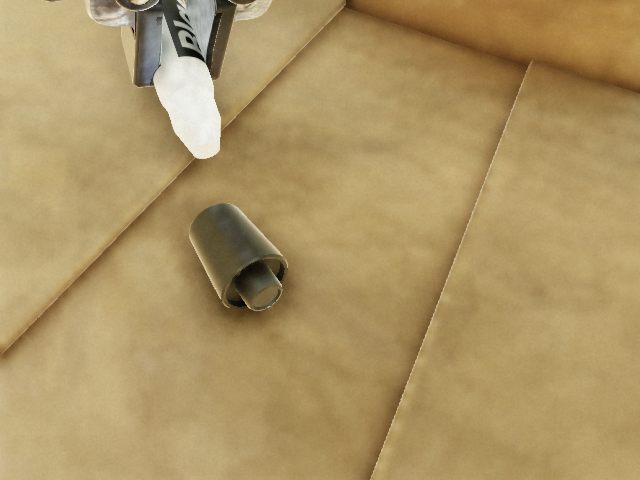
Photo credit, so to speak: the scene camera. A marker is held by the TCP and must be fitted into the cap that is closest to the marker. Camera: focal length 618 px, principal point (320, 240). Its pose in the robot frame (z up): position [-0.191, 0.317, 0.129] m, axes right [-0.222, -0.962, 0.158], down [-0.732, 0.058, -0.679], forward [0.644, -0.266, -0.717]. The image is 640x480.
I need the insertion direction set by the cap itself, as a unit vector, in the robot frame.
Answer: [-0.94, -0.35, 0.01]

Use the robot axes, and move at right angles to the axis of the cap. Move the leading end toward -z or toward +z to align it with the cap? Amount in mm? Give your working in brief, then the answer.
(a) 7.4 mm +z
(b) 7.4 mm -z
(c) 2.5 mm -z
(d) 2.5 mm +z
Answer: Move to the right ≈ -10.5 mm, along [0.31, -0.83, 0.46]
Move further from the camera ≈ -2.6 mm, along [0.15, -0.44, -0.89]
z: -10.5 × 0.46 + -2.6 × -0.89 = -2.5 mm
So: c

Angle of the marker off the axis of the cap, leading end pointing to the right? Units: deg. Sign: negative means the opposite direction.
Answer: -16

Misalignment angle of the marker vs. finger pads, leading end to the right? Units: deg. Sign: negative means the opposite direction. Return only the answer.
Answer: 0

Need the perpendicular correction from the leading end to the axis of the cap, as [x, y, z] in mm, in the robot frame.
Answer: [-3.7, 9.8, -2.6]

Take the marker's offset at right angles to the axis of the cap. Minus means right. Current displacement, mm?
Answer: -10.5 mm

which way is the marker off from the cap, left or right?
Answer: right

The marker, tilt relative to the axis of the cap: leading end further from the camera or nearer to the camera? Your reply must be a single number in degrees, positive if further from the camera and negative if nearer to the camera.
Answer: 11

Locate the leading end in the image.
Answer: (206, 150)

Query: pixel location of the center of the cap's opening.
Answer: (214, 224)

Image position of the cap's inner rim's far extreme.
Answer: (225, 237)

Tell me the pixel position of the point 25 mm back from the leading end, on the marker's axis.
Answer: (184, 85)

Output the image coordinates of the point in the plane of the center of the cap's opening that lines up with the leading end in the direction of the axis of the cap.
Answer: (249, 206)

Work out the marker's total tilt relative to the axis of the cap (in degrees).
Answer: 19°
